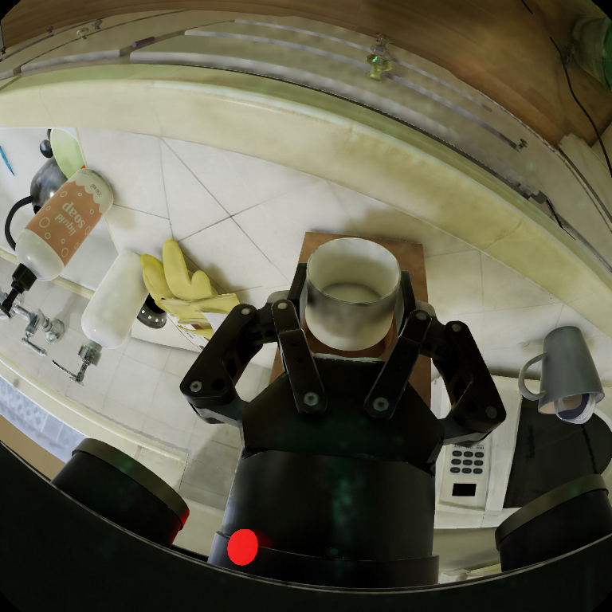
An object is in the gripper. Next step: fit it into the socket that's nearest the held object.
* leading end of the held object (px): (348, 315)
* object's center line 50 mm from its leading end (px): (352, 272)

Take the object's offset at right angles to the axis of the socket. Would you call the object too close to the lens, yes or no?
No
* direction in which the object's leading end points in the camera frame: [0.07, 0.52, 0.85]

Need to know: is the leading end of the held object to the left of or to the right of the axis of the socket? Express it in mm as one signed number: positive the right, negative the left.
0.0

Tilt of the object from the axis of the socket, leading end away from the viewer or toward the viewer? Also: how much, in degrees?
away, 1 deg
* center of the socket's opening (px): (347, 325)
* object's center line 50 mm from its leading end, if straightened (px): (353, 270)
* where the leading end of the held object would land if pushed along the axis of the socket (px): (348, 318)
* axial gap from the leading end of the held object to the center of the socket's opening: 4.9 mm
